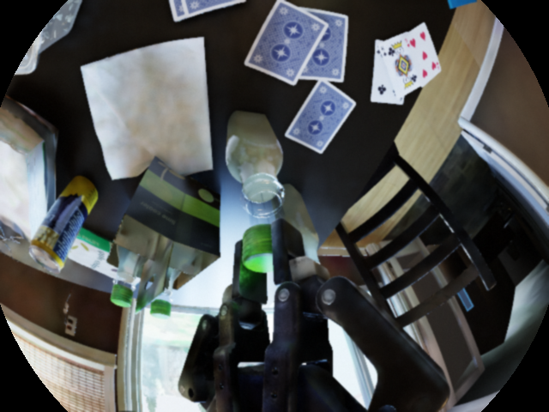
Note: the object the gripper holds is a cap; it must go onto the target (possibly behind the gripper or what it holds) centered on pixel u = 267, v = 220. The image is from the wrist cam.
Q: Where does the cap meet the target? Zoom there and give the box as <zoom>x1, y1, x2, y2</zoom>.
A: <zoom>220, 180, 330, 290</zoom>
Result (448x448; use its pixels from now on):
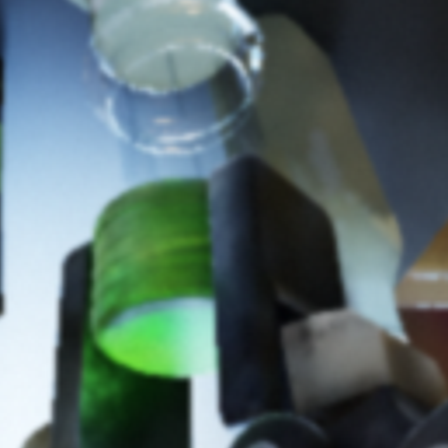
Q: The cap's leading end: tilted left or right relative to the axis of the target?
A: Right
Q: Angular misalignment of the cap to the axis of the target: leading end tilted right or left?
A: Right
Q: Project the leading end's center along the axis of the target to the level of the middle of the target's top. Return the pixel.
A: [179, 213]
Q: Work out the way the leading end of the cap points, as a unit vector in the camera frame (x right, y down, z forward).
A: [-0.06, -0.72, 0.69]
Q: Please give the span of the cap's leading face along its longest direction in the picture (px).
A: 177 px
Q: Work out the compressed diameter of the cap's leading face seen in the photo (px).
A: 102 px
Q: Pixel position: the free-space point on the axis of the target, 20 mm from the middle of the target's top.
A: [220, 281]
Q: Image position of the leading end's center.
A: [182, 231]
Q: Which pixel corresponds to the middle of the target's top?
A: [195, 165]
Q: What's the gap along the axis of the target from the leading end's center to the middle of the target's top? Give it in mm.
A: 3.5 mm
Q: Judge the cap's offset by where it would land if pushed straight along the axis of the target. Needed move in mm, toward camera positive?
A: 9.4 mm
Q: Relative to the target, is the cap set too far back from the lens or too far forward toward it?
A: Too far back from the lens, 9.4 mm.
